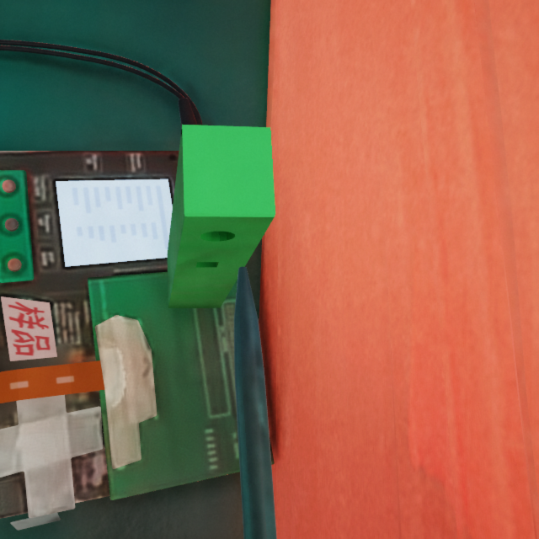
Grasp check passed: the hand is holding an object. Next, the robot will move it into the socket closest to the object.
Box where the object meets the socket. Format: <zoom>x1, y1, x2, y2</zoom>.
<zoom>140, 160, 350, 370</zoom>
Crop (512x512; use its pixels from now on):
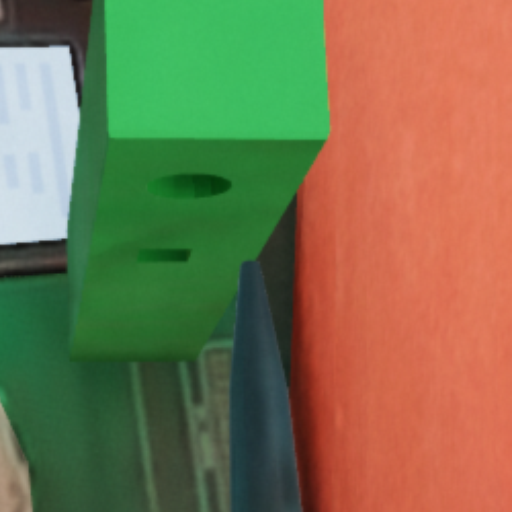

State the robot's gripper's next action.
Swing the object's rear end 6° away from the viewer, pivoting on its leading end. Shift the object 5 mm to the left and 3 mm toward the viewer. Then slide it straight in.
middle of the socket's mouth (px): (189, 186)
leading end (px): (249, 261)
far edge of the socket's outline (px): (190, 198)
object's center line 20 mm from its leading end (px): (263, 467)
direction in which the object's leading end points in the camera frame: [-0.08, -0.94, 0.33]
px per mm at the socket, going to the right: 10.6
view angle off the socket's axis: 73°
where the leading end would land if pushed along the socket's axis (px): (246, 192)
